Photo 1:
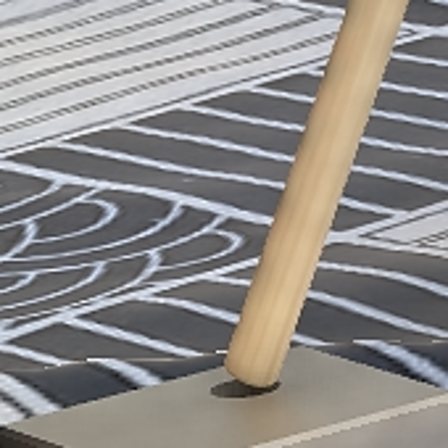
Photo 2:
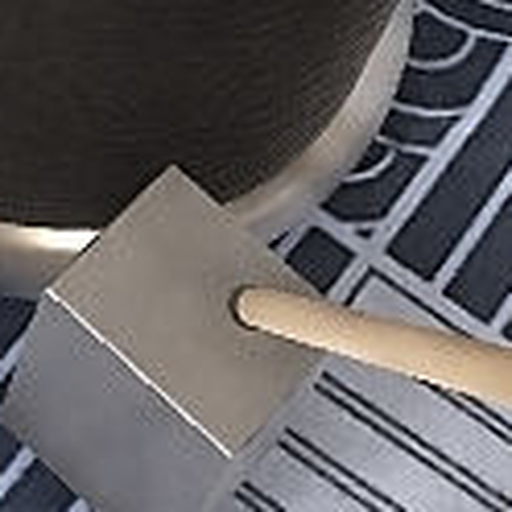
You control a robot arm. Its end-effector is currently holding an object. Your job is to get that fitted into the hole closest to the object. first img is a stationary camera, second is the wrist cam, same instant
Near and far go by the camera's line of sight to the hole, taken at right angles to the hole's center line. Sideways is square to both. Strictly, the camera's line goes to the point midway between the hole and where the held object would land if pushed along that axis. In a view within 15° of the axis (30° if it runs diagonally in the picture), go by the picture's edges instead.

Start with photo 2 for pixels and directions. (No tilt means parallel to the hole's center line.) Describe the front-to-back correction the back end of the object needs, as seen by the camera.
Leaning away from the camera
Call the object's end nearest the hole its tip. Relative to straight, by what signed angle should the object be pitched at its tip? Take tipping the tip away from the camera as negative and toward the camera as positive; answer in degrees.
+22°
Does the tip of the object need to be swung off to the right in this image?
Yes.
